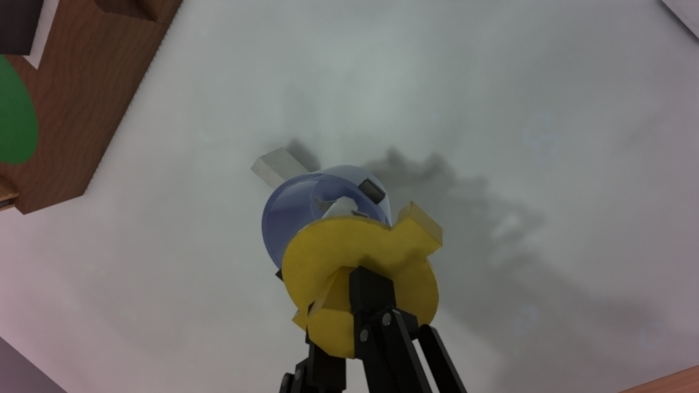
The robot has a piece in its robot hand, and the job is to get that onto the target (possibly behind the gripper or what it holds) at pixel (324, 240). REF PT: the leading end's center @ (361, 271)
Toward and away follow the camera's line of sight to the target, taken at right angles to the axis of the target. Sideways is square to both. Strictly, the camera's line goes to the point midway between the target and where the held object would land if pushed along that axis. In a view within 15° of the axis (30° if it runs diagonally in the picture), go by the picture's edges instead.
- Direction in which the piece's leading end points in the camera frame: [0.27, -0.43, 0.86]
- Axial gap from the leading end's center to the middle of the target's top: 7 mm
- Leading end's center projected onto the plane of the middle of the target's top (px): (364, 263)
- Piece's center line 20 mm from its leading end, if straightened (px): (351, 299)
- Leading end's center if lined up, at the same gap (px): (319, 247)
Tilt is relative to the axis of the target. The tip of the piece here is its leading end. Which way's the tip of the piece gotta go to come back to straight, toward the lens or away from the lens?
Away
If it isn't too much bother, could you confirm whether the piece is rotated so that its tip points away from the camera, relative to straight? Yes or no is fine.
No
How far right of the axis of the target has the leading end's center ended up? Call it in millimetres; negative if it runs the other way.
+22
